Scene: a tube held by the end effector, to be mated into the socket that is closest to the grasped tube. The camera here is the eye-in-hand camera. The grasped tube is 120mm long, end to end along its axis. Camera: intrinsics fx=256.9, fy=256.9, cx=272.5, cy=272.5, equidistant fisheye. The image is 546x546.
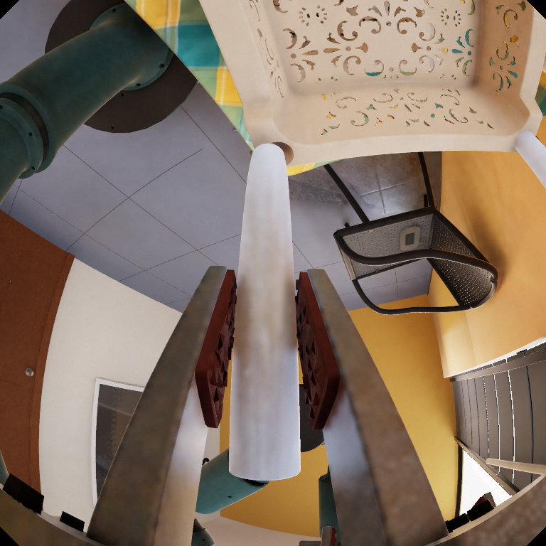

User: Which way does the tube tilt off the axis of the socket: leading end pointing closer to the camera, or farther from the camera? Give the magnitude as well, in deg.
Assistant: 1° farther
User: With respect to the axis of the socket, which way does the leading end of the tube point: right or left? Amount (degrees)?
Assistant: 0°
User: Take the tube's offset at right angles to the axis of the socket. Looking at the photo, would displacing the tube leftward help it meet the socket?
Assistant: No
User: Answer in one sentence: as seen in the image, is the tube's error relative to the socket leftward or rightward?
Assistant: Its error is leftward.
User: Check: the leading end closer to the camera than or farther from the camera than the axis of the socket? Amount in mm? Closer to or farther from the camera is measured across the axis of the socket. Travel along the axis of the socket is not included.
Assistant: 4.9 mm closer
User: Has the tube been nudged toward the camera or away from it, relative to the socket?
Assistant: Toward it
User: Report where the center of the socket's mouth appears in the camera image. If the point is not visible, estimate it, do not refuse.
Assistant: (277, 155)
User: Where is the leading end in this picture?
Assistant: (268, 156)
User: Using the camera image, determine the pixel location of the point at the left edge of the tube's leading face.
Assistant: (251, 156)
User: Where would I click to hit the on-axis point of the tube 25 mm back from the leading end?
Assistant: (267, 191)
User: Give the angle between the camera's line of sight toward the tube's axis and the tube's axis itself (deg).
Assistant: 34
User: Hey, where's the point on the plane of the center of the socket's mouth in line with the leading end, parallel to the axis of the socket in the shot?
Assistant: (268, 147)
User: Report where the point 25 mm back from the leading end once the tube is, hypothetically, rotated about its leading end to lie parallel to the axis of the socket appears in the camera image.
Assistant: (267, 192)
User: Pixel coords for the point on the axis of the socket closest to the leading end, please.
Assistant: (277, 164)
